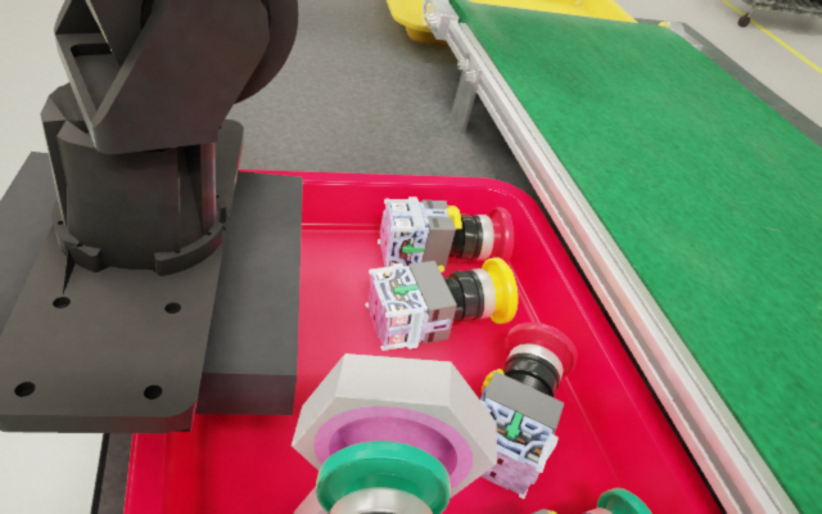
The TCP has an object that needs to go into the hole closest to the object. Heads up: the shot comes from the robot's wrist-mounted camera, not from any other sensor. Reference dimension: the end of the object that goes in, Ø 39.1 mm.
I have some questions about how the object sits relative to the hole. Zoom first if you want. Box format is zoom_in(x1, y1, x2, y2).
zoom_in(220, 254, 480, 514)
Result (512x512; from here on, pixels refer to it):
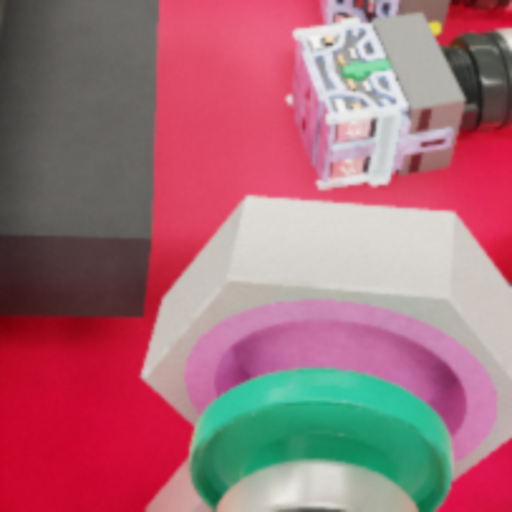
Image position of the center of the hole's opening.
(339,397)
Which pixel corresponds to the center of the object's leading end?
(323,430)
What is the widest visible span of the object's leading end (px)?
232 px
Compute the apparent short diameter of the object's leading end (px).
134 px
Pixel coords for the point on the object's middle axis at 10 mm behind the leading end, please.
(320,491)
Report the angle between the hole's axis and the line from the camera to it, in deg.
57.8°
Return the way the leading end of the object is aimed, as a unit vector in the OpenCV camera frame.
[0.02, -0.62, 0.79]
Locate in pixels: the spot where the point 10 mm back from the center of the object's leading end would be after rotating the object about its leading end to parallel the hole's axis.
(314,492)
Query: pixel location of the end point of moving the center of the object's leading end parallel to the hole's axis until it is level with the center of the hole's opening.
(332,368)
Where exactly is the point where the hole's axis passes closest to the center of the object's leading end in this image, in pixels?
(331,458)
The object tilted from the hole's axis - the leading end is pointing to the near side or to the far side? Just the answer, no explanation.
far side
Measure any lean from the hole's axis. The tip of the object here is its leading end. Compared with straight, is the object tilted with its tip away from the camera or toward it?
It's tilted with its tip away from the camera.
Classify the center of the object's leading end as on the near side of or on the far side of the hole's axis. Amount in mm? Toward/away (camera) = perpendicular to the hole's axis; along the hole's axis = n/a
near side, 7.8 mm
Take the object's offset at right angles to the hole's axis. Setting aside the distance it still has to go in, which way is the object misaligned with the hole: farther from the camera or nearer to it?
Nearer
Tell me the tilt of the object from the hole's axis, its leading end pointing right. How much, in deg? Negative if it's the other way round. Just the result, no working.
-4.4
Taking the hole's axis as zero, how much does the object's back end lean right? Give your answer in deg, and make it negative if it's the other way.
4.4
